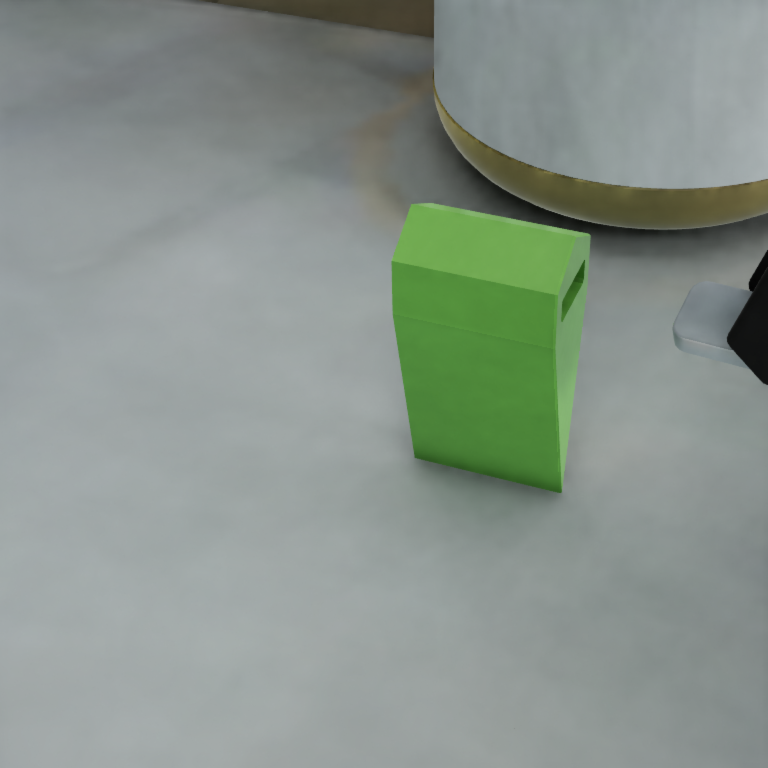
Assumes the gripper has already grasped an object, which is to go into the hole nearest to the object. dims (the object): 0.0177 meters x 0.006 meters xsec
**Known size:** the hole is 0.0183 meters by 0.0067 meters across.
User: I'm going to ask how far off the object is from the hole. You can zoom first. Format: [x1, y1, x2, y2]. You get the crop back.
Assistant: [478, 130, 768, 420]
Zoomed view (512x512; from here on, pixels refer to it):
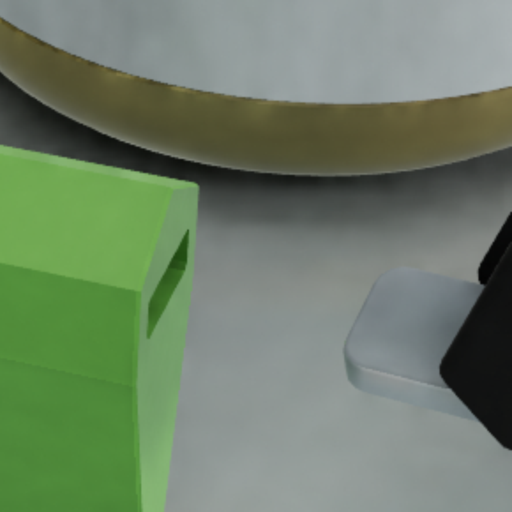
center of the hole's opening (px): [168, 284]
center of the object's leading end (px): [360, 323]
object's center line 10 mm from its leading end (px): [433, 341]
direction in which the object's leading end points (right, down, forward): [-0.87, -0.25, 0.42]
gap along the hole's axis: 2.59 cm
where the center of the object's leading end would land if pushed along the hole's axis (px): [168, 283]
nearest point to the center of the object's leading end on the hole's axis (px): [360, 323]

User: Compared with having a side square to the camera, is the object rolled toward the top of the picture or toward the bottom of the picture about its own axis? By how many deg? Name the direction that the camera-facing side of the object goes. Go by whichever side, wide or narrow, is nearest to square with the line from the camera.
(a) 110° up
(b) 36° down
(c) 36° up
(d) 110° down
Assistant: c

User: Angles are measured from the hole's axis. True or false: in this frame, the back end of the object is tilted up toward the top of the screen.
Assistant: False

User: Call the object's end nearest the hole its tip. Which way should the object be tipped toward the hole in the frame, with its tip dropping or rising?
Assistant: dropping

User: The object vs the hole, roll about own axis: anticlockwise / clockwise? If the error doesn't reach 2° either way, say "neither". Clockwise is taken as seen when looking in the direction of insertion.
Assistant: anticlockwise

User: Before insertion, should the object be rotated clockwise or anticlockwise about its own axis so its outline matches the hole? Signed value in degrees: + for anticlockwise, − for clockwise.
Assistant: -17

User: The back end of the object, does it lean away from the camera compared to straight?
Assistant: No

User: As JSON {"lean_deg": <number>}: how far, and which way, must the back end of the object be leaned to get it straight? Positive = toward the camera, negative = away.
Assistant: {"lean_deg": -8}
